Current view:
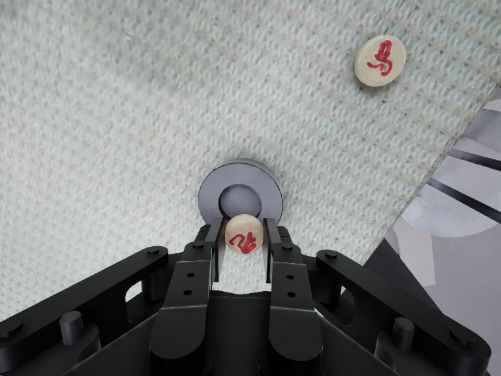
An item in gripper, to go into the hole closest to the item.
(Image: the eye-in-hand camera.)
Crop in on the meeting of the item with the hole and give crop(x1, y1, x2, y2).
crop(200, 170, 320, 290)
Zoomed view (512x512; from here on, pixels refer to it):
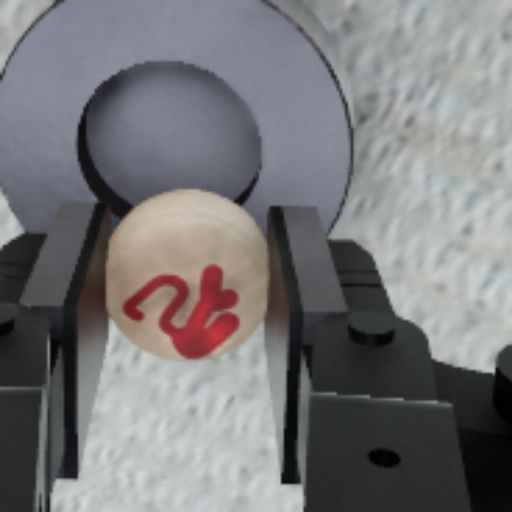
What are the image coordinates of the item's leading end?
[188, 257]
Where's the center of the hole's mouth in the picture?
[168, 150]
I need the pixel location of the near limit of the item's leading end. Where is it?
[213, 189]
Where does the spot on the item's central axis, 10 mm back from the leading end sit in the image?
[186, 291]
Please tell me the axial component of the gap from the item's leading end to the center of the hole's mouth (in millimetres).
7.4 mm
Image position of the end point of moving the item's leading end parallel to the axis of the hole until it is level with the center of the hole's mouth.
[195, 235]
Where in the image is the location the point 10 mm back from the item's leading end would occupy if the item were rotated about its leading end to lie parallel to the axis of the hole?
[179, 290]
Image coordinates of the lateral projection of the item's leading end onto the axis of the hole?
[160, 169]
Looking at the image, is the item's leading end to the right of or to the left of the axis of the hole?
Right
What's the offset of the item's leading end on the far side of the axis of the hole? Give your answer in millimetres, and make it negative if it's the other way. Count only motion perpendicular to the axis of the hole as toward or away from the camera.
+12.4
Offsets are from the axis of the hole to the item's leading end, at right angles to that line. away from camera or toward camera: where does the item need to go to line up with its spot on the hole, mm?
toward camera, 12.4 mm
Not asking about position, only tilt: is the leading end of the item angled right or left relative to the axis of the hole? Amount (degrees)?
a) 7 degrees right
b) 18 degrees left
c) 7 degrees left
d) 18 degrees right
c
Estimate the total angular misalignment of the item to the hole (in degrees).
7 degrees
